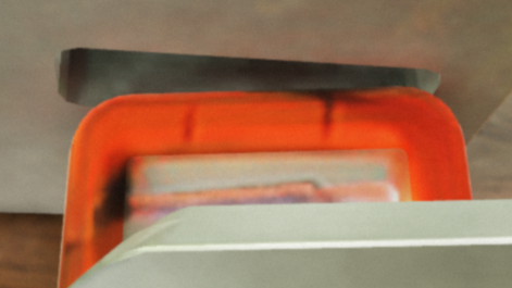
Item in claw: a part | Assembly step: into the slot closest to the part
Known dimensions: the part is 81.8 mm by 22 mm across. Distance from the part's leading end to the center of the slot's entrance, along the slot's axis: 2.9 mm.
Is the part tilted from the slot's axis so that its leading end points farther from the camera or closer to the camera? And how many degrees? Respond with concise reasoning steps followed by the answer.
If it were straight, the part would be seen about 60° from end-on
It's seen about 60° from end-on
Its rear end leans 60 - 60 = 0°
Final answer: 0 degrees
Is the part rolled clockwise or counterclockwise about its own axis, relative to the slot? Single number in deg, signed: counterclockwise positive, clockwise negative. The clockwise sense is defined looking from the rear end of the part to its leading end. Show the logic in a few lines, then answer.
Across its leading end, its midline runs from (112, 111) to (419, 101)
Matched to the slot, that would run from (109, 96) to (412, 116)
So it's rolled about 11° counterclockwise
Final answer: 11
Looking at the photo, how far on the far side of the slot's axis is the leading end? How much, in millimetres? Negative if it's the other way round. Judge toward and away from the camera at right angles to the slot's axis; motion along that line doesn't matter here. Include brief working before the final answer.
Leading end at (266, 106), slot at (250, 87)
Gap along the axis ≈ 2.9 mm
Pushed straight in, it lands at (265, 95)
Its miss has a component of 8.0 px farther from the camera
Scale that way ≈ 2.4 px/mm
Offset = 8.0 / 2.4 = 3.3 mm
Final answer: 3.3
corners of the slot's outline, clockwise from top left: (52, 46), (449, 70), (414, 122), (59, 104)
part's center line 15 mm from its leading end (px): (267, 168)
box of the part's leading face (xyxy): [103, 79, 426, 131]
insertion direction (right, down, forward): [-0.04, -0.91, 0.42]
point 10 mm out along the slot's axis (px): (252, 128)
